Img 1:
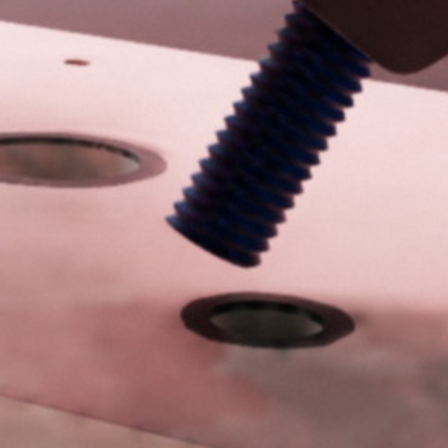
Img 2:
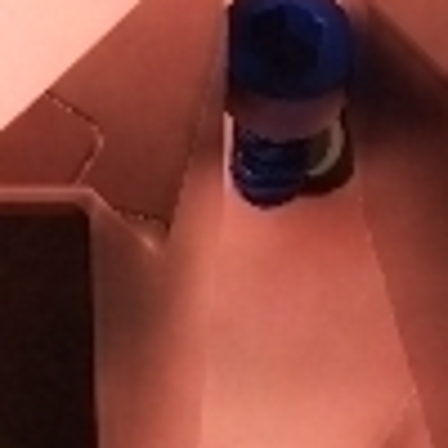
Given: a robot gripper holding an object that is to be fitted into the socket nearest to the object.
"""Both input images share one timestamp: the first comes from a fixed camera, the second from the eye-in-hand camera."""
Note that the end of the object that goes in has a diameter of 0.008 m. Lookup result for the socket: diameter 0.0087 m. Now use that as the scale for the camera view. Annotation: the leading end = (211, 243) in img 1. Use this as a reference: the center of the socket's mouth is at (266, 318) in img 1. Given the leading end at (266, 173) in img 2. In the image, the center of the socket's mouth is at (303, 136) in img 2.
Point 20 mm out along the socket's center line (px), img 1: (286, 56)
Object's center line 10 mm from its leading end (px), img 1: (277, 131)
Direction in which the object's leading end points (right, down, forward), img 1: [-0.50, 0.86, 0.09]
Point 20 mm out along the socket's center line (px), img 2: (329, 136)
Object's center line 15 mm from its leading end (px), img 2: (276, 106)
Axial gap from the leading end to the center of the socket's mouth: 4 mm
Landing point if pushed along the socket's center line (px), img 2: (262, 172)
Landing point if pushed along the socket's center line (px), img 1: (207, 298)
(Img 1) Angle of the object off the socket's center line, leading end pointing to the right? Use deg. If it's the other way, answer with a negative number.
-26
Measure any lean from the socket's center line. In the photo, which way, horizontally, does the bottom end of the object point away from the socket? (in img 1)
Left
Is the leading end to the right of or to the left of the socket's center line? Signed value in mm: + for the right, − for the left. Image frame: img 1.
-5
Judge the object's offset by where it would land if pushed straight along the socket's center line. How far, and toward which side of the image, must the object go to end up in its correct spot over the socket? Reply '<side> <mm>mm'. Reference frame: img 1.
right 5mm
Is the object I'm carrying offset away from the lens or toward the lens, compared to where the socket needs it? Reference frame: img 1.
It's offset away from the lens.
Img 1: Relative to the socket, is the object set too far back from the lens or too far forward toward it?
Too far back from the lens, 4 mm.
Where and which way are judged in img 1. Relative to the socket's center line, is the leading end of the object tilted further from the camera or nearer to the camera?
Nearer
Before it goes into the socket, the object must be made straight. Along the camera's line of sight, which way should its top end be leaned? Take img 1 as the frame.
Toward the camera
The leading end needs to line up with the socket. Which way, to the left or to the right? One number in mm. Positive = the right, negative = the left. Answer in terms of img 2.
5
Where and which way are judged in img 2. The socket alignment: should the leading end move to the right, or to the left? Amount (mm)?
5 mm right
